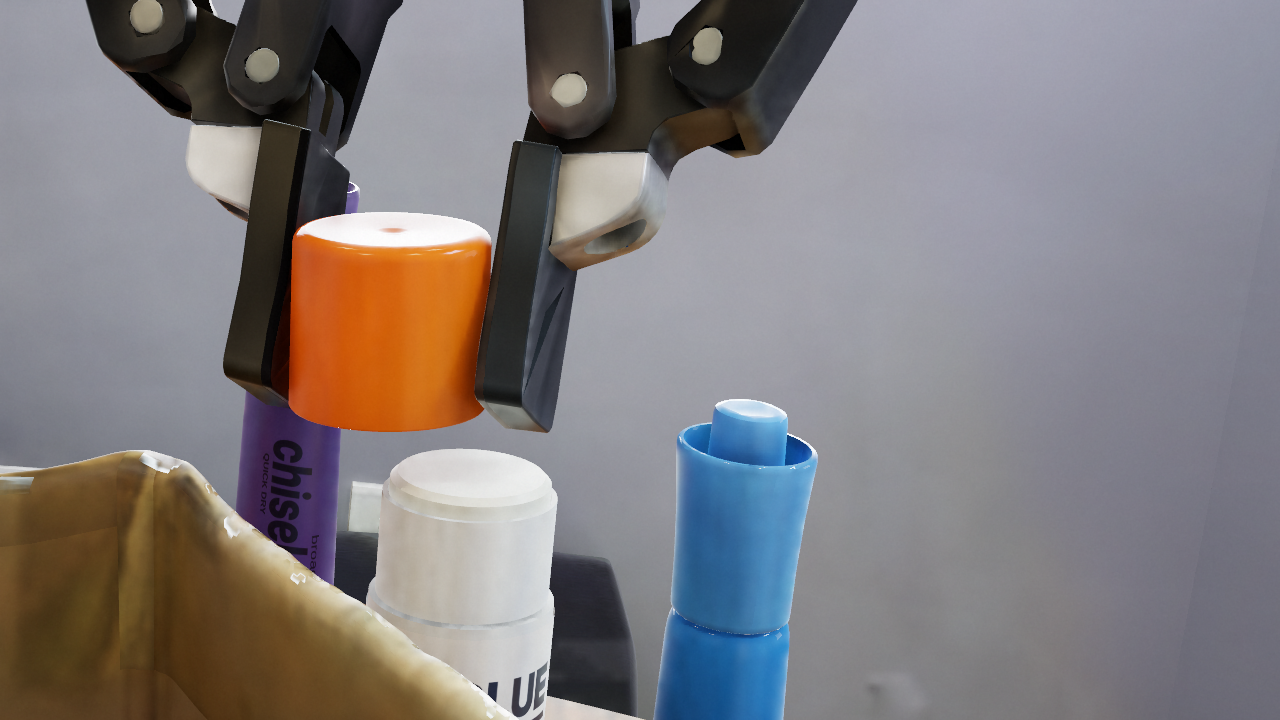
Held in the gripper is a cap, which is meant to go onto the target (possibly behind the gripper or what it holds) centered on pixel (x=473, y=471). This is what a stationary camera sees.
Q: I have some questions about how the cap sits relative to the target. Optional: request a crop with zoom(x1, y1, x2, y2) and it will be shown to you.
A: zoom(200, 10, 820, 630)
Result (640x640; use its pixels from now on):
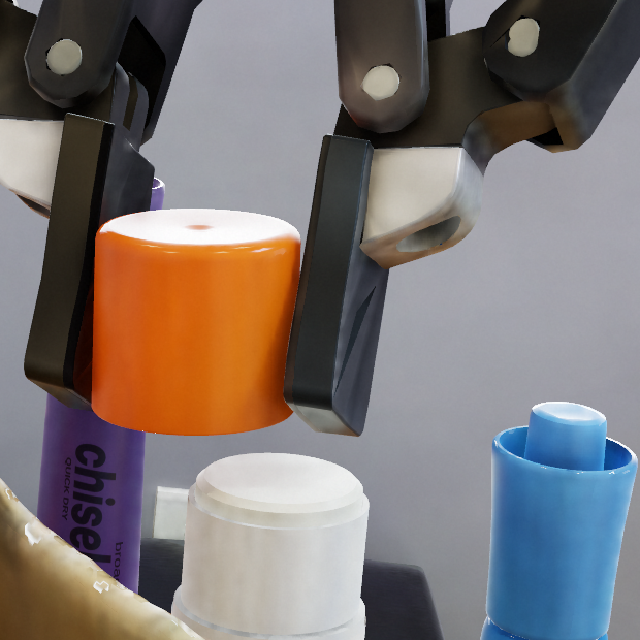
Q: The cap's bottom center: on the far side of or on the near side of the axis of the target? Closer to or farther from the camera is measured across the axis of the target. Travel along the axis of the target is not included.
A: Far side
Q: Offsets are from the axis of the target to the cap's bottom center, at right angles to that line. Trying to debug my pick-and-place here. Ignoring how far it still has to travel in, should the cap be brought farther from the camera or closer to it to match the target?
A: Closer
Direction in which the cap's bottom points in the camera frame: [-0.03, 0.97, 0.25]
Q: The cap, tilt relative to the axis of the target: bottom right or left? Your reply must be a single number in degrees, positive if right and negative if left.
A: 3
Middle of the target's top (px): [281, 476]
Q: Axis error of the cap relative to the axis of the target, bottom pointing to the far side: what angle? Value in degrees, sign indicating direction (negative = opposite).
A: -2
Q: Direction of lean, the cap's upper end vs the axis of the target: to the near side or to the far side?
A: Far side
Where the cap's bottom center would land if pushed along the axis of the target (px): [190, 465]
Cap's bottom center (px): [193, 408]
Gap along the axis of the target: 8.2 mm
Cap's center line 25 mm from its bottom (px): [194, 227]
